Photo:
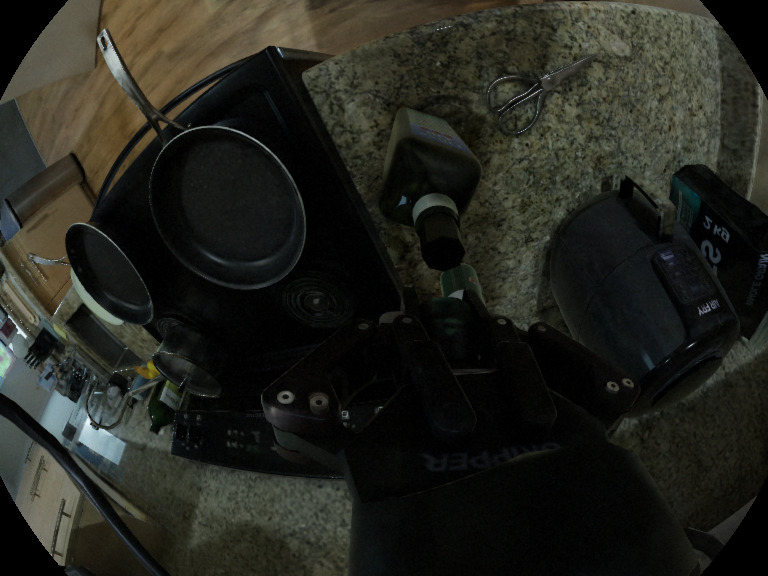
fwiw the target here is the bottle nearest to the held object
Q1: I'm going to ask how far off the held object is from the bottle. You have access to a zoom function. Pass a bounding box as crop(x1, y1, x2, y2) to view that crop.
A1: crop(320, 190, 520, 390)
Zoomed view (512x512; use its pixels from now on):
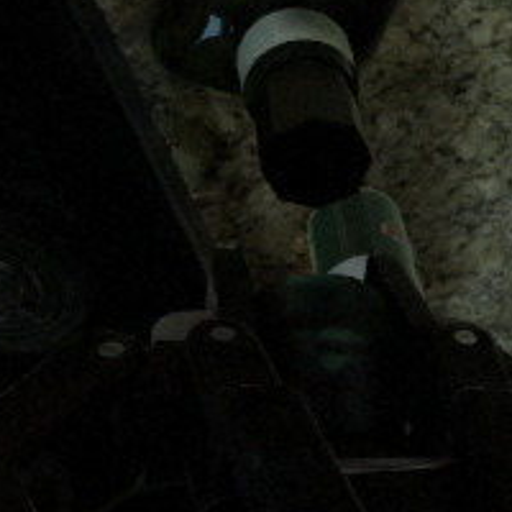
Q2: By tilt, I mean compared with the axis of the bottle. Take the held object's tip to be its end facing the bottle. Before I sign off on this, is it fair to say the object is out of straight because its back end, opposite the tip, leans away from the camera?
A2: Yes
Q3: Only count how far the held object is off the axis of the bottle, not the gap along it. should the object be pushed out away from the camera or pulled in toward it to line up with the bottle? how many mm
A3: pulled in toward the camera, 16.6 mm
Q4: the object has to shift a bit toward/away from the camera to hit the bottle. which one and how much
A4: toward, 16.6 mm
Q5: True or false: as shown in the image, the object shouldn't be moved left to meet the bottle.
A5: True
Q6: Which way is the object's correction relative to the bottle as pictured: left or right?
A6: Right
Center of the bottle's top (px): (316, 164)
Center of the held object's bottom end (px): (312, 318)
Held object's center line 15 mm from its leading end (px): (319, 380)
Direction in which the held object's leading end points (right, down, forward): [0.02, -0.76, 0.65]
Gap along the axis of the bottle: 30.2 mm
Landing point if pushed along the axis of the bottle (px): (299, 224)
